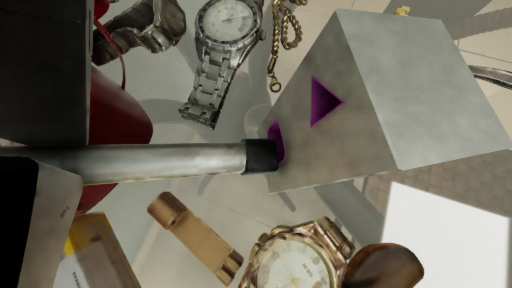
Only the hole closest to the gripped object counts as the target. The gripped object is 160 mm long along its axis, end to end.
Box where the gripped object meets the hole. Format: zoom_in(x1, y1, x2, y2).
zoom_in(180, 80, 330, 230)
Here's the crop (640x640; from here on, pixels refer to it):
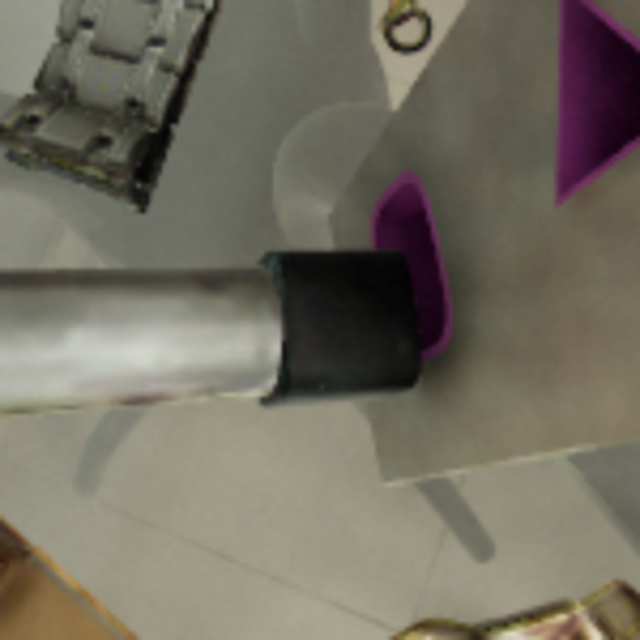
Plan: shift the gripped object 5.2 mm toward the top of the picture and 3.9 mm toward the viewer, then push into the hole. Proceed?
No. Swing the gripped object's tail end 5 degrees toward the bottom of the picture and 5 degrees away from the viewer, pivoting on its leading end. Then make that move, and guide it straight in.
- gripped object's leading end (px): [395, 324]
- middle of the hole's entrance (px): [407, 271]
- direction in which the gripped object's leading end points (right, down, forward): [0.93, -0.02, 0.36]
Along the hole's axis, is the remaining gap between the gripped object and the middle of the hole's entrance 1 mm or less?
yes
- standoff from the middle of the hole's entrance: 0.5 mm
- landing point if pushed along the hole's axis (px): [400, 323]
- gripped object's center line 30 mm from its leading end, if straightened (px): [97, 366]
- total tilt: 7 degrees
